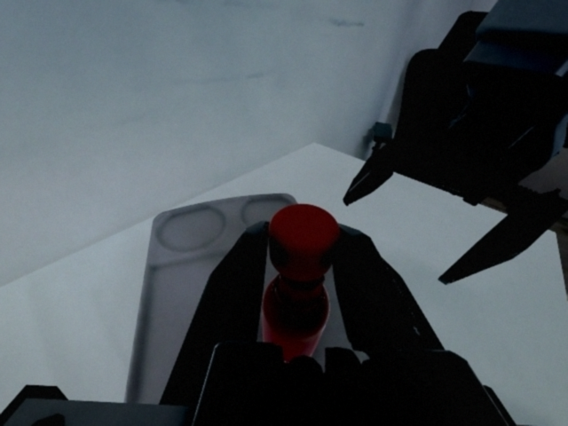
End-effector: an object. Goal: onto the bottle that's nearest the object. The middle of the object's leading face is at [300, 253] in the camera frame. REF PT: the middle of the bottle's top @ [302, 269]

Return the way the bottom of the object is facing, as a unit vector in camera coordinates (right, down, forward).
[-0.04, 0.75, 0.66]
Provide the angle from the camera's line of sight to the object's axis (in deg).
38
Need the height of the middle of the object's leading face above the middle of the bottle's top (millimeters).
16
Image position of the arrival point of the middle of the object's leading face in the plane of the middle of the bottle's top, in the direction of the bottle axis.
[297, 272]
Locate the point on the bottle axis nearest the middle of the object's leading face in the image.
[306, 251]
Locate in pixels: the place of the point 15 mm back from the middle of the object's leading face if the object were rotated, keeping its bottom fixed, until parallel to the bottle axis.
[304, 231]
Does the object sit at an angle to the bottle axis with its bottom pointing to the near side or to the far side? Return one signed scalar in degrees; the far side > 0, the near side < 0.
+1
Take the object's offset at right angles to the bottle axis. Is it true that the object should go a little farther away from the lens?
Yes
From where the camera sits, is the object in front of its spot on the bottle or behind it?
in front
